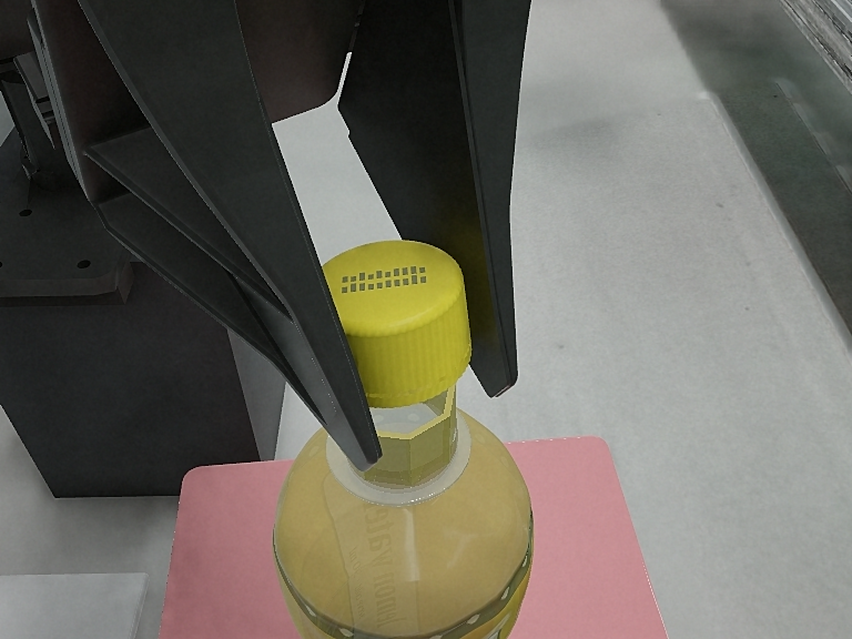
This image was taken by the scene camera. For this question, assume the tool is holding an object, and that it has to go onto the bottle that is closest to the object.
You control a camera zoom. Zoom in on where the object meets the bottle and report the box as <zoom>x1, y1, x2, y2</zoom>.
<zoom>250, 270, 500, 520</zoom>
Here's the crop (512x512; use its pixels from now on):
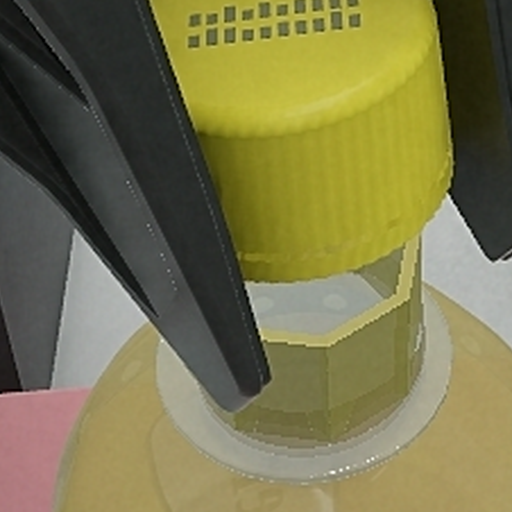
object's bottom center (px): (299, 176)
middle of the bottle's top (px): (298, 248)
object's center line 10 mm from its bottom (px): (285, 99)
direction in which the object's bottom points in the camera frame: [0.11, 0.79, 0.61]
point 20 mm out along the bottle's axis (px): (290, 109)
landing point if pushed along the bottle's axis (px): (301, 218)
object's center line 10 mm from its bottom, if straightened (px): (295, 106)
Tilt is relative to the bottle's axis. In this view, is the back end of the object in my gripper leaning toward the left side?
Yes
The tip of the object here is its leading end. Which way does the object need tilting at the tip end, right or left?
Left
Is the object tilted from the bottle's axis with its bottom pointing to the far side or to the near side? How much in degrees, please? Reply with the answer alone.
6° to the near side
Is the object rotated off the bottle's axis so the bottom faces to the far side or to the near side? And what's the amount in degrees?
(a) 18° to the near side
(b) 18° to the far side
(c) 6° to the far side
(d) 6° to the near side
d
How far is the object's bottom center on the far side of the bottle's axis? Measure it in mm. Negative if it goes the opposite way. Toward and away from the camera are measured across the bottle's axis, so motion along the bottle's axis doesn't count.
4.1
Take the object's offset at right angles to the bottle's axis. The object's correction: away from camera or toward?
Toward the camera.
